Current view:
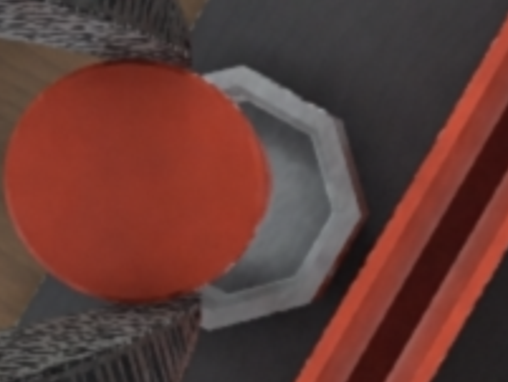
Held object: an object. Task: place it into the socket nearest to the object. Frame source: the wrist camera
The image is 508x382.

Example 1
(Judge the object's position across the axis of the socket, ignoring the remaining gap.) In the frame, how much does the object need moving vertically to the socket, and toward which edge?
4 mm, toward the bottom edge
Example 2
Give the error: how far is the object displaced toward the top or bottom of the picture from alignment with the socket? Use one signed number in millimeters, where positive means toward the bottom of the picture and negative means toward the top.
-4 mm
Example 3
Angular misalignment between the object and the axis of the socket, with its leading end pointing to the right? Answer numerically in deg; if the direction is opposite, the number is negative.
-1
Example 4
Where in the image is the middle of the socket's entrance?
[225, 197]
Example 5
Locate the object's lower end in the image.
[185, 180]
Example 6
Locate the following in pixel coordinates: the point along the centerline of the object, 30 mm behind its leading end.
[141, 181]
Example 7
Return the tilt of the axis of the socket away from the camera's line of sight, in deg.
13°
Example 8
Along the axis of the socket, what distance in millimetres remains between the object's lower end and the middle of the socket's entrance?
Can't tell exactly from nearly end-on: about 7 to 35 mm. A look from the side would help.
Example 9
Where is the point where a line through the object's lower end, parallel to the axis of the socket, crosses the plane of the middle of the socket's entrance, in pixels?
[223, 179]
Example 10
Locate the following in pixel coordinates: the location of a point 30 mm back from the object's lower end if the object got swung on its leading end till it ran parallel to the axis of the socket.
[136, 182]
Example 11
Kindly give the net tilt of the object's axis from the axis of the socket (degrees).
1°
